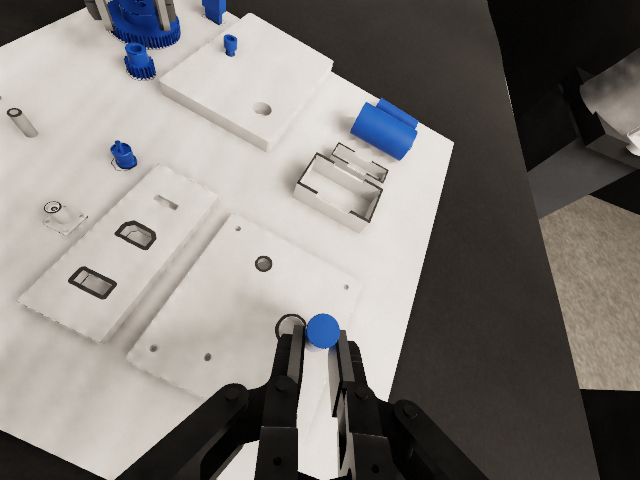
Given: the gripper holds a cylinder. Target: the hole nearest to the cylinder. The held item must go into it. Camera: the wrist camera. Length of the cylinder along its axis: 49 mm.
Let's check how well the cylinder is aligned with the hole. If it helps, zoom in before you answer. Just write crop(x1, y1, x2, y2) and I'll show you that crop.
crop(240, 290, 380, 430)
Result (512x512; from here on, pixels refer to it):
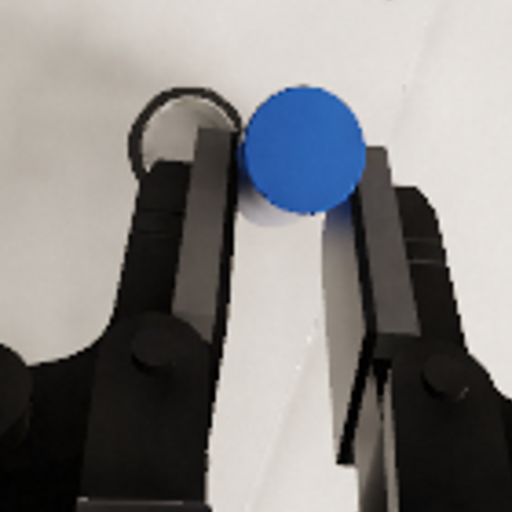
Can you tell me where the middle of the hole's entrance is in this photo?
[190, 146]
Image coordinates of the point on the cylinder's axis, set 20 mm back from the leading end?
[283, 168]
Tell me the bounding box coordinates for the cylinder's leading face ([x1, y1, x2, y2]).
[226, 130, 318, 228]
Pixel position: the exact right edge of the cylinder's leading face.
[318, 179]
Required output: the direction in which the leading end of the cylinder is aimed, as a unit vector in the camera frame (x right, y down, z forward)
[-0.10, 0.40, 0.91]
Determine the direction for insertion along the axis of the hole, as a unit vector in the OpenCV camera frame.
[-0.28, 0.42, 0.87]
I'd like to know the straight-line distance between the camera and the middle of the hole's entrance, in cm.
19.7 cm
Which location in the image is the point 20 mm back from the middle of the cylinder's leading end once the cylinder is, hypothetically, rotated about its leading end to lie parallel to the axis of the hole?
[306, 163]
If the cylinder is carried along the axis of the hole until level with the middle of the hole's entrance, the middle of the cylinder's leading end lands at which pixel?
[258, 184]
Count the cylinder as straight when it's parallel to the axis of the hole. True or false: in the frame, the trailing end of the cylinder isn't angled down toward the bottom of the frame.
False
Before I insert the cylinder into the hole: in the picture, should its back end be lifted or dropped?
Lifted
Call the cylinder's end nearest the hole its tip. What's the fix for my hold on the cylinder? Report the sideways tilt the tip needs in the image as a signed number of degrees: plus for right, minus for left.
-10°
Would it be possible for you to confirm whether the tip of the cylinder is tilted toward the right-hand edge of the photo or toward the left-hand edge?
It is tilted toward the right-hand edge.
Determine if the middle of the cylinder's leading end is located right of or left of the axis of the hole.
Right
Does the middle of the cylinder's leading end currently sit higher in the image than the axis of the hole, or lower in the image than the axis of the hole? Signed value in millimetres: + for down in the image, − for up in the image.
+6
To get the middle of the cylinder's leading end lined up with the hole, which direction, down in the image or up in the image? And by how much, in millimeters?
6 mm up
